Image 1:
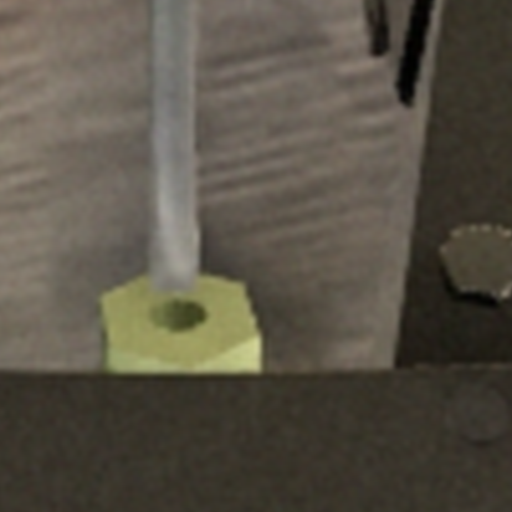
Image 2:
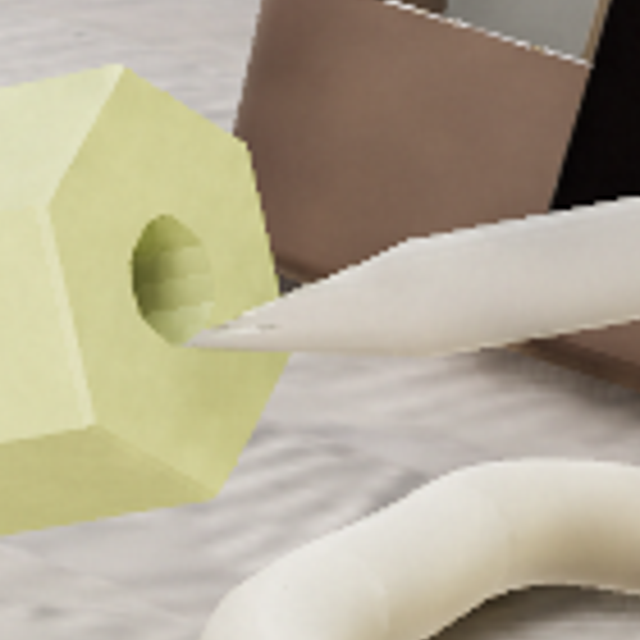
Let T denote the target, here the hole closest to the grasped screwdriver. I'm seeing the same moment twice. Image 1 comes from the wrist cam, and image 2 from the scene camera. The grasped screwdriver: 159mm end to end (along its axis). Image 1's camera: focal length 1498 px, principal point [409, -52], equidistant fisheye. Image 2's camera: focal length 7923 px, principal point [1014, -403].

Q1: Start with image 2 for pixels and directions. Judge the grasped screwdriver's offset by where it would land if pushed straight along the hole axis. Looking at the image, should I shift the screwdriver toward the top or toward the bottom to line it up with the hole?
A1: Shift it toward the top of the image.
